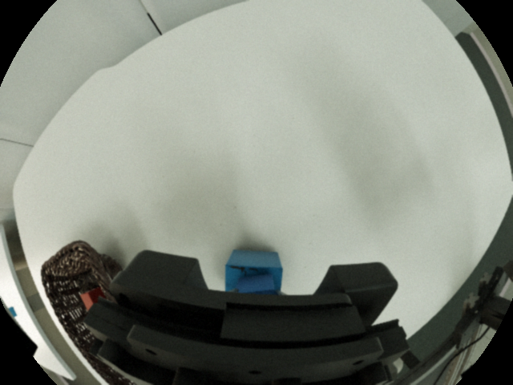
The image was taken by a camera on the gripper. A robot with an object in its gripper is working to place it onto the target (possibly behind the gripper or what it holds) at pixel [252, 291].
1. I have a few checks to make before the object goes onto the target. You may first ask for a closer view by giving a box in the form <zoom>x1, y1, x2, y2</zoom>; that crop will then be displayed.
<zoom>200, 230, 320, 350</zoom>
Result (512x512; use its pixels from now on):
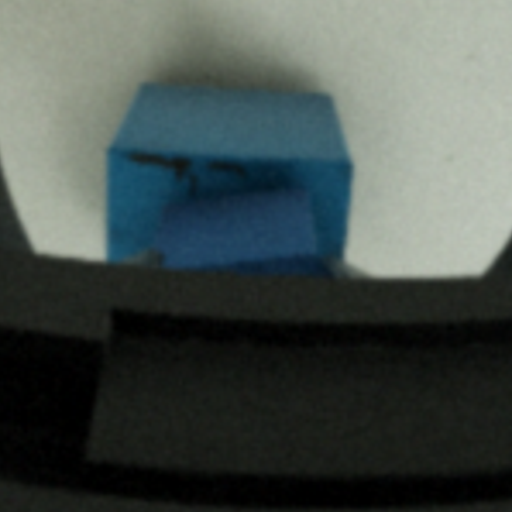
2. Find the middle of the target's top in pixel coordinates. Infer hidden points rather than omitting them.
[223, 264]
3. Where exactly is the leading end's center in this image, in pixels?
[244, 256]
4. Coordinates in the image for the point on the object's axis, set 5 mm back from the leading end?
[244, 268]
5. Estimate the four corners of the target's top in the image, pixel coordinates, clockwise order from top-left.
[105, 147], [355, 162], [333, 361], [104, 347]
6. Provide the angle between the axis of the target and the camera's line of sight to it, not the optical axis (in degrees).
29°
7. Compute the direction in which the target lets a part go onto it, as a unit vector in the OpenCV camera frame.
[0.02, 0.01, 1.00]
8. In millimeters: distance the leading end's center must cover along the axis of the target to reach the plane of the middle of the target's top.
0.4 mm
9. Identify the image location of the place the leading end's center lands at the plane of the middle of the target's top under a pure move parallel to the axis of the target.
[244, 255]
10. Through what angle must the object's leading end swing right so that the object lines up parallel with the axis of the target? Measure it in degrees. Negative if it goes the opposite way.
0
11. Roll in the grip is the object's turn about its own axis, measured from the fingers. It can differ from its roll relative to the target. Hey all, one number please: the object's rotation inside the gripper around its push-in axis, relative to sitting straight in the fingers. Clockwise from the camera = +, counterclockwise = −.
-12°
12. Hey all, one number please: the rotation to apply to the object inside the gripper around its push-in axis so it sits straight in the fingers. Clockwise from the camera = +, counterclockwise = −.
12°
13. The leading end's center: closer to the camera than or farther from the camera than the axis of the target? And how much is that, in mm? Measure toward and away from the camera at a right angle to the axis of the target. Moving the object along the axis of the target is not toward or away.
Closer, 2.4 mm
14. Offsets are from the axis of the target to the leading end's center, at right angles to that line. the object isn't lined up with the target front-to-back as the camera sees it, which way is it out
forward, toward the camera
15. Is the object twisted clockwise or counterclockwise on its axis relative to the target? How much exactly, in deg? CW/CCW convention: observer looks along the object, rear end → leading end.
Counterclockwise, 11°
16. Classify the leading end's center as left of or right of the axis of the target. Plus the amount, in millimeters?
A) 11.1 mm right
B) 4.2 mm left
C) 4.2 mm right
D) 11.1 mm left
C
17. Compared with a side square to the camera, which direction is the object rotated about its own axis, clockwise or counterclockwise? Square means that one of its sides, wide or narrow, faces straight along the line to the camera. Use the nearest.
Counterclockwise
